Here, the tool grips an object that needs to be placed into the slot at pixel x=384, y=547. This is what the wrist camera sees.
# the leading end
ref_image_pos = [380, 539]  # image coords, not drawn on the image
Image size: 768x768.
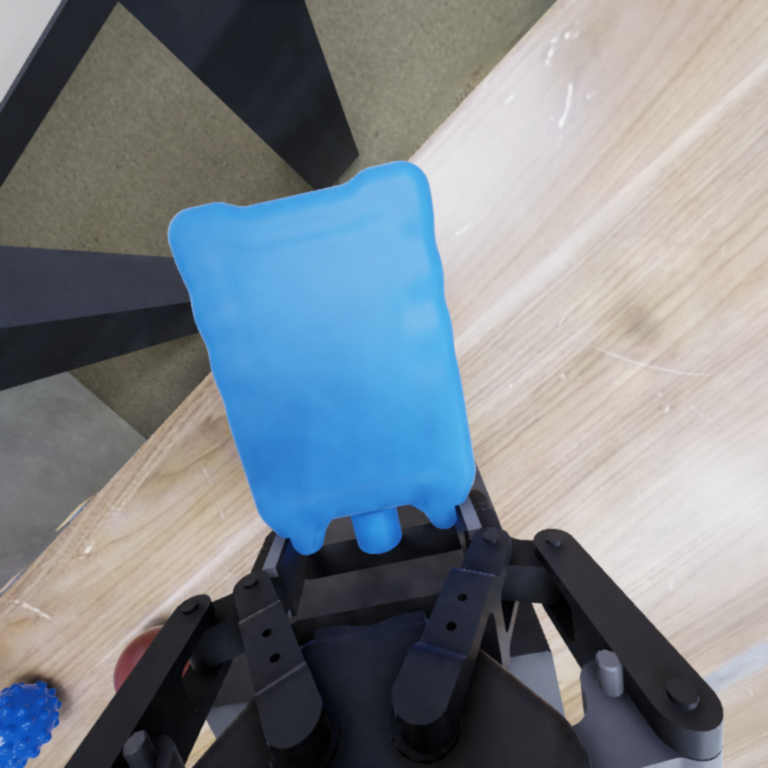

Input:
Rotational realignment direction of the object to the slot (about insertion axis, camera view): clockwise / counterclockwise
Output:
clockwise

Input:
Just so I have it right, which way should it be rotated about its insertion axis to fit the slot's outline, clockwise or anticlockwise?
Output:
Clockwise

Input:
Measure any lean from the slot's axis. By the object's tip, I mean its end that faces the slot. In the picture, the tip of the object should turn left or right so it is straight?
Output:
right

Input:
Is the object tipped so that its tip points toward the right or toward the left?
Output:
Its tip points toward the left.

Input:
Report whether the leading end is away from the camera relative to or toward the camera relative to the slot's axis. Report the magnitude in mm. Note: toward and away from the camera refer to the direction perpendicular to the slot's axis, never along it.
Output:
toward, 26.7 mm

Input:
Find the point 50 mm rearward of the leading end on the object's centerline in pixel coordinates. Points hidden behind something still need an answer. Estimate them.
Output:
[354, 432]

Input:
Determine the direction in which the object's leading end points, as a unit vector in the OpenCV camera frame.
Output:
[0.20, 0.95, 0.25]

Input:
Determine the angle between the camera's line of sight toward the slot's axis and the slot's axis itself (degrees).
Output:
54 deg

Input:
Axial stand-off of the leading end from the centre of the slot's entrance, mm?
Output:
24.2 mm

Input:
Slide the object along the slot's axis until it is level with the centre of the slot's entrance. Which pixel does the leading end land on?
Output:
[395, 584]

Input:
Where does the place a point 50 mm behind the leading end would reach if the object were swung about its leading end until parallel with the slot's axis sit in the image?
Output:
[346, 435]
